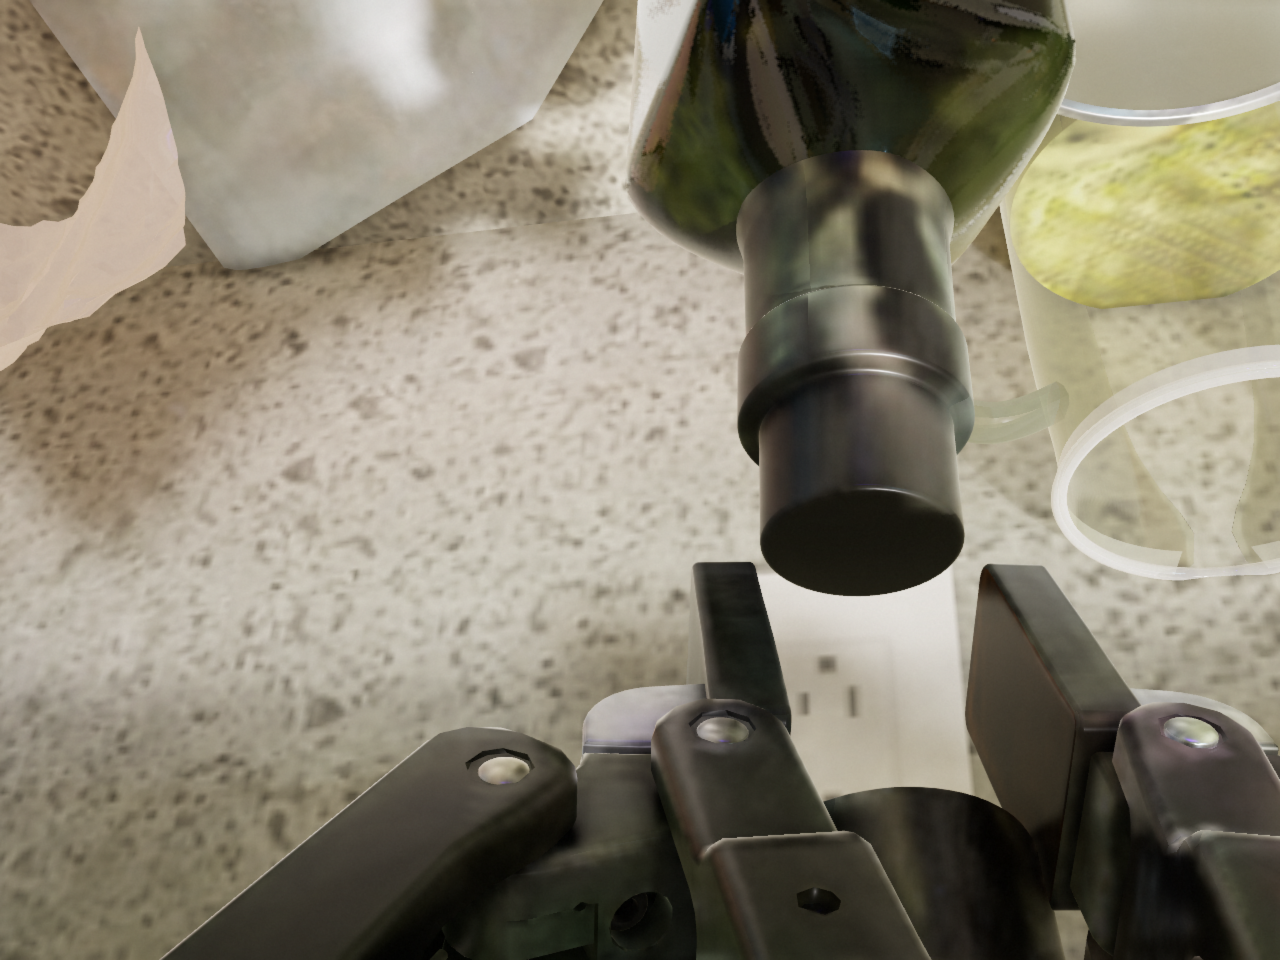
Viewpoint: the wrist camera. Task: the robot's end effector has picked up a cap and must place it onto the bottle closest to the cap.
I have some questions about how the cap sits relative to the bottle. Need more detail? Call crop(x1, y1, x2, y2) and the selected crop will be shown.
crop(560, 240, 1280, 960)
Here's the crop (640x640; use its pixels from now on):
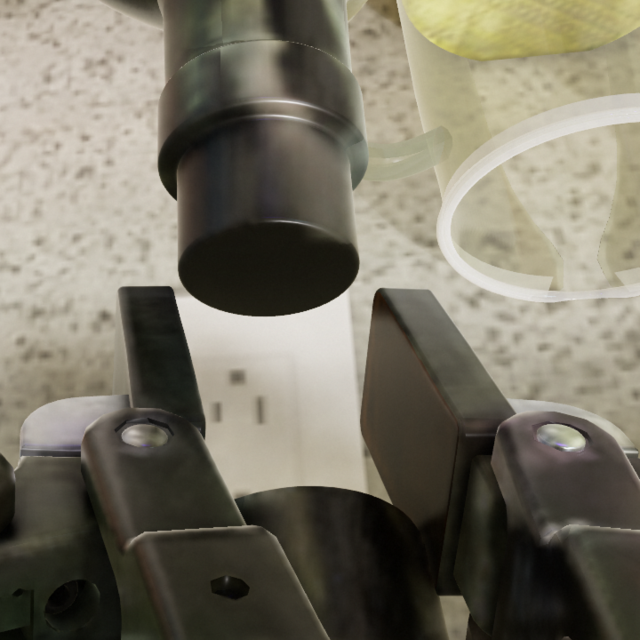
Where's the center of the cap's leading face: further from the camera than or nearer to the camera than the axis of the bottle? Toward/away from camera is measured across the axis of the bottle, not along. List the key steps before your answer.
Leading end at (293, 555), bottle at (268, 273)
Gap along the axis ≈ 41.3 mm
Pushed straight on, it lands at (275, 257)
Its miss has a component of 14.9 px nearer to the camera
Scale that way ≈ 4.0 px/mm
Offset = 14.9 / 4.0 = 3.7 mm
=> Nearer
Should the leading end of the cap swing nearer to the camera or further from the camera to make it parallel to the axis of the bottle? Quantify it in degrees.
Nearer, 11°
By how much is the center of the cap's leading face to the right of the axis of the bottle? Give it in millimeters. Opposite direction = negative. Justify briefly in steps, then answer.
Leading end at (293, 555), bottle at (268, 273)
Gap along the axis ≈ 41.3 mm
Pushed straight on, it lands at (275, 257)
Its miss has a component of 8.5 px to the right
Scale that way ≈ 7.47 px/mm
Offset = 8.5 / 7.47 = 1.1 mm
=> 1.1
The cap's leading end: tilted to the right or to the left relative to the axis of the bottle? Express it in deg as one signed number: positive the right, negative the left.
-4
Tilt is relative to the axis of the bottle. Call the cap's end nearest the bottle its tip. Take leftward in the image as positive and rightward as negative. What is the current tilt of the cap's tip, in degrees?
4°
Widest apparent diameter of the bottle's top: 183 px
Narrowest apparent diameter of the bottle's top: 97 px
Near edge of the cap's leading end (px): (287, 482)
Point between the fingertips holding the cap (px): (266, 352)
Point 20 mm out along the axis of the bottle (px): (275, 405)
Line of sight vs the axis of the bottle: 58°
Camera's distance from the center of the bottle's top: 18.1 cm
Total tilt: 11°
